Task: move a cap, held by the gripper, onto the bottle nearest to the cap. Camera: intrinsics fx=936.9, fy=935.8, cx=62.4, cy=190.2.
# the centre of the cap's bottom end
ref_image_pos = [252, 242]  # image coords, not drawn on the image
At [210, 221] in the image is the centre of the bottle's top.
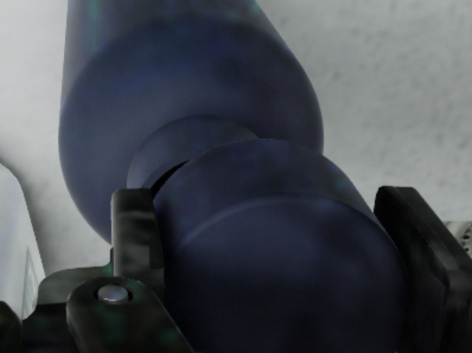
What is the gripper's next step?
Tilt the cap's tail end 2.3 degrees further from the camera, pivoting on its leading end. Move the cap 7.0 mm to the left and 11.4 mm further from the camera. Then slide it straight on.
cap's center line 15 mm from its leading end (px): [266, 279]
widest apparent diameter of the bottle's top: 162 px
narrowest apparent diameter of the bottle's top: 141 px
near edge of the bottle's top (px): [188, 150]
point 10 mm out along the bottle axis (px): [215, 241]
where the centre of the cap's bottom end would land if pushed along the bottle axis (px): [227, 169]
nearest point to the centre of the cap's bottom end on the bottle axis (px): [232, 301]
